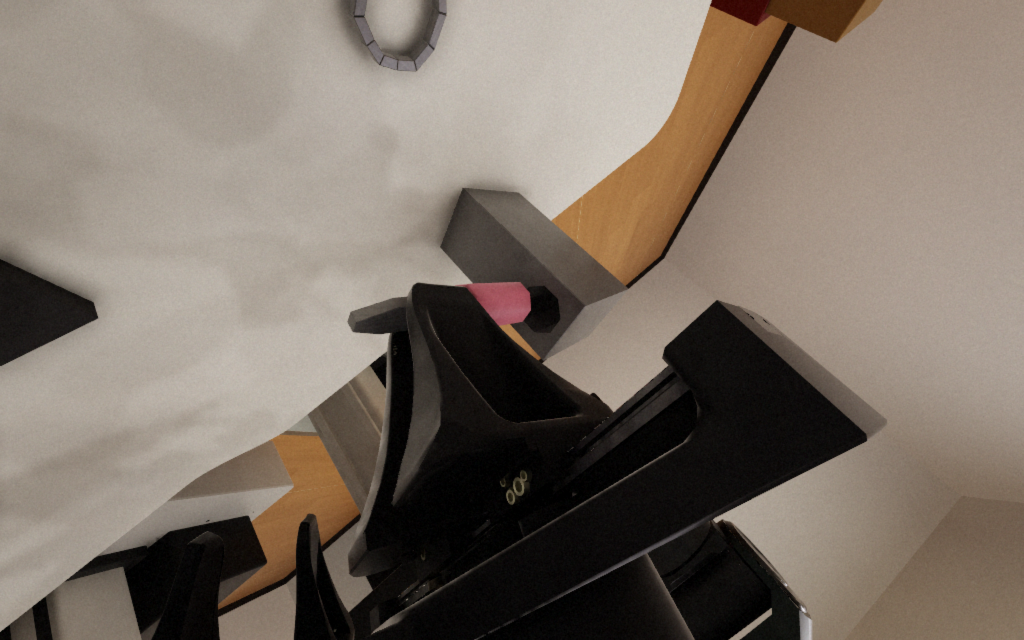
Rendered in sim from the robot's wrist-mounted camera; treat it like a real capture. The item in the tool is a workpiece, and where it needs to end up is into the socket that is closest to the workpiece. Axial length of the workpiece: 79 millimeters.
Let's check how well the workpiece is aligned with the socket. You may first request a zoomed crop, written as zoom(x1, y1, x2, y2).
zoom(450, 250, 570, 370)
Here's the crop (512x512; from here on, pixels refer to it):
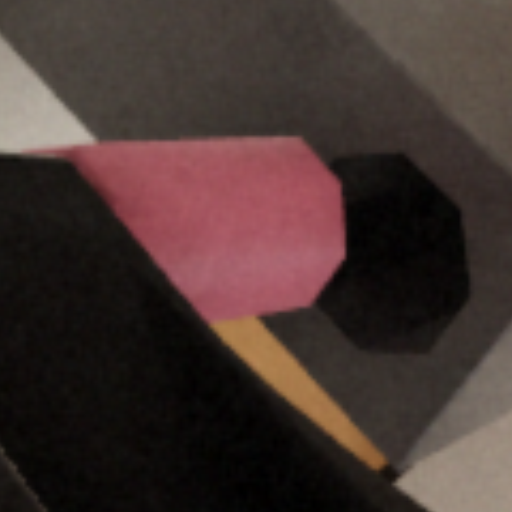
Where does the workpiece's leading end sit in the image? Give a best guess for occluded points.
x=283, y=221
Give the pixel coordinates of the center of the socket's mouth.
x=380, y=254
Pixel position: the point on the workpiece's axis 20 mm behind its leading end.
x=157, y=235
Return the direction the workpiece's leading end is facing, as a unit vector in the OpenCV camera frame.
[0.66, -0.11, 0.74]
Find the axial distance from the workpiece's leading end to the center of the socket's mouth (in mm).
12.0 mm
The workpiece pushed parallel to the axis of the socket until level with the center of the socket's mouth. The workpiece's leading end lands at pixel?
x=346, y=203
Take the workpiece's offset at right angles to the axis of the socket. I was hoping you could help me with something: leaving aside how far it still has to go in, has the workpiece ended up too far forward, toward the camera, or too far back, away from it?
back
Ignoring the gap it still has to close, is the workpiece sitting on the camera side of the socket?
No
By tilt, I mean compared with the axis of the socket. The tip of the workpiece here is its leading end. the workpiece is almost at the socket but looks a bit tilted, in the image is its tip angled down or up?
its tip is angled down.
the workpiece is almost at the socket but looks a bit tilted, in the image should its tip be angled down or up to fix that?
its tip should be angled up.
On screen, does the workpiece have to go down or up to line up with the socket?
Down
